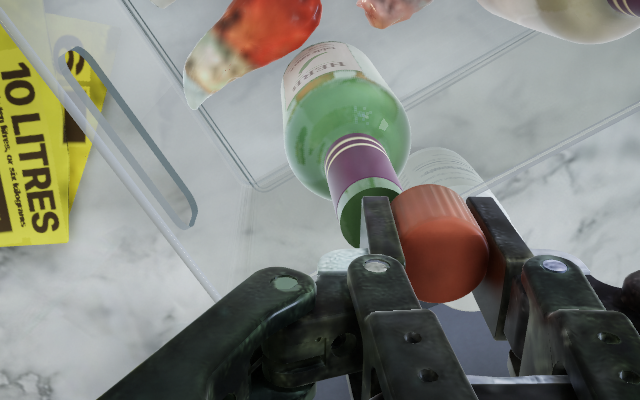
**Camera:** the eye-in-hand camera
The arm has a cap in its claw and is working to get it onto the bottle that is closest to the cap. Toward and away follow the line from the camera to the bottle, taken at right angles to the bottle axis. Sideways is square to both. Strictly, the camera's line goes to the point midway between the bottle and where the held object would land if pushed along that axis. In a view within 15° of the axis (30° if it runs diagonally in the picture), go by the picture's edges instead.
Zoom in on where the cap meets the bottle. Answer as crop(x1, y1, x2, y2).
crop(300, 110, 540, 350)
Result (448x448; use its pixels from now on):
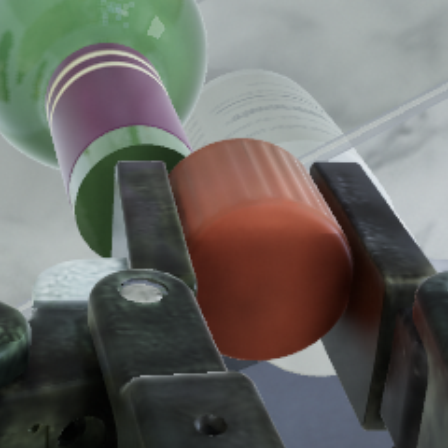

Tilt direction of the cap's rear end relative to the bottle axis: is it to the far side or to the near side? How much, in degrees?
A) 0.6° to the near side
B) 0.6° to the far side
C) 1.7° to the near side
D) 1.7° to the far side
C

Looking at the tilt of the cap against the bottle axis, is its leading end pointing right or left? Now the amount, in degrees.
right, 2.6°

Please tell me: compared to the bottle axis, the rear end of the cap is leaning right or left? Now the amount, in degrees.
left, 2.6°

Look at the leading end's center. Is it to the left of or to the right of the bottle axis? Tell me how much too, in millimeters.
right, 12.3 mm

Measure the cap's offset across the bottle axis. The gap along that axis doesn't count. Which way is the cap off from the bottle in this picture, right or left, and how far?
Right, 12.3 mm
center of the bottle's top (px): (141, 207)
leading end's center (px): (235, 214)
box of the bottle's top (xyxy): [74, 144, 208, 267]
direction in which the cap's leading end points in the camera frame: [-0.01, -0.39, 0.92]

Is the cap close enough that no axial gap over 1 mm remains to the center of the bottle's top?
no
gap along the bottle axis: 8.2 mm
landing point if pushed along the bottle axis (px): (223, 190)
